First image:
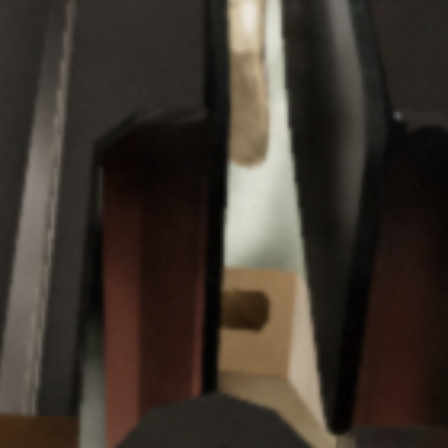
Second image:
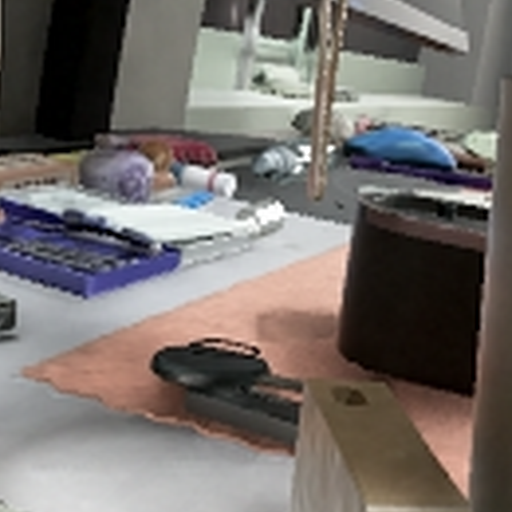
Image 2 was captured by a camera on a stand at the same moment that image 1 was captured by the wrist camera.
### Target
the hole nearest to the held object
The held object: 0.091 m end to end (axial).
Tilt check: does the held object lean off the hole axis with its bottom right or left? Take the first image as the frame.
Left
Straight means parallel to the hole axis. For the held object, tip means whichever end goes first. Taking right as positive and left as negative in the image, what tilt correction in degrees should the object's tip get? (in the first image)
15°
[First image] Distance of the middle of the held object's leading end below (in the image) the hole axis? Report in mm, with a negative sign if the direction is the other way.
-6.4
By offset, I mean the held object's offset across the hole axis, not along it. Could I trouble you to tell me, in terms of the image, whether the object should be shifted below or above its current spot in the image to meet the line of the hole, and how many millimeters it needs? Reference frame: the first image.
Below, 6.4 mm
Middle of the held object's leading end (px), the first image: [245, 160]
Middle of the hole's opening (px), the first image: [243, 309]
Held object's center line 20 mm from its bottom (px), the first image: [245, 81]
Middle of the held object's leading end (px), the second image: [315, 200]
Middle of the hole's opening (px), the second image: [348, 396]
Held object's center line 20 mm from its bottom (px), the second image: [326, 73]
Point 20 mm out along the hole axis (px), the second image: [366, 272]
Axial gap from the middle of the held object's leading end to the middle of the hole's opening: 28.6 mm
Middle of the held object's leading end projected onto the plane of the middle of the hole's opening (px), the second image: [290, 375]
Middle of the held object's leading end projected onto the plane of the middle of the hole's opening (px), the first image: [299, 253]
